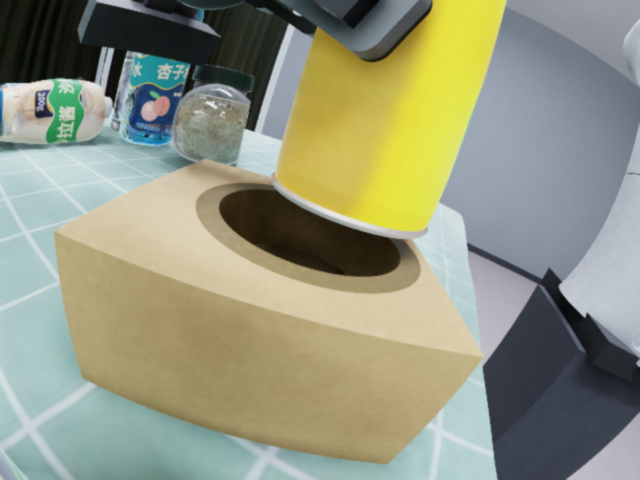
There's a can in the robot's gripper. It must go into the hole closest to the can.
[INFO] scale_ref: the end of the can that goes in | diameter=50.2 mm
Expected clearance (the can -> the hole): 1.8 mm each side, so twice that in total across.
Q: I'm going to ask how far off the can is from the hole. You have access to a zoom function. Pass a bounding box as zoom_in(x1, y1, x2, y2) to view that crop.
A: zoom_in(110, 0, 500, 390)
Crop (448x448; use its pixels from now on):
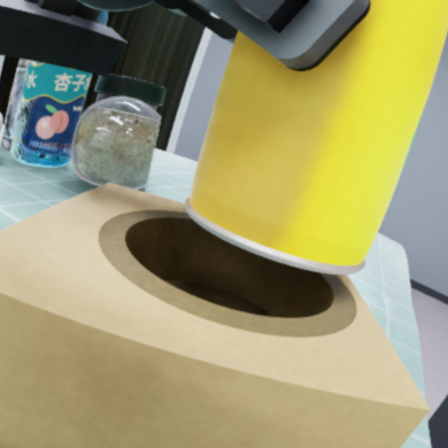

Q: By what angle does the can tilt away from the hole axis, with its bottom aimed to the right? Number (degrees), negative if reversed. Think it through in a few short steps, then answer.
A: Bottom at (276, 230)
50 mm back along its center line: (336, 53)
If it were straight, that would be at (338, 54)
The difference has a component of 2.2 px to the left
At about 3.97 px/mm, that's 2.2 / 3.97 = 0.6 mm
Its tail end leans asin(0.6 / 50) = 1° that way, so its bottom points to the right
Answer: 1

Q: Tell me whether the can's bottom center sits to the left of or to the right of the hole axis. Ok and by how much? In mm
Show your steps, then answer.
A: Bottom at (276, 230), hole at (233, 257)
Gap along the axis ≈ 7.8 mm
Pushed straight in, it lands at (266, 257)
Its miss has a component of 31.6 px to the right
Scale that way ≈ 3.83 px/mm
Offset = 31.6 / 3.83 = 8.3 mm
Answer: 8.3 mm right

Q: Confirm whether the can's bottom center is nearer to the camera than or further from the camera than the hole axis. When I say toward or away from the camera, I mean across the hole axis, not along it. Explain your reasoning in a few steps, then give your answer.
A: Bottom at (276, 230), hole at (233, 257)
Gap along the axis ≈ 7.8 mm
Pushed straight in, it lands at (266, 257)
Its miss has a component of 11.1 px further from the camera
Scale that way ≈ 1.21 px/mm
Offset = 11.1 / 1.21 = 9.2 mm
Answer: further

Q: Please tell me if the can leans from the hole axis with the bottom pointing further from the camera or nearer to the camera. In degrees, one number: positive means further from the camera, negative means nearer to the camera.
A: 1
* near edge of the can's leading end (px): (271, 260)
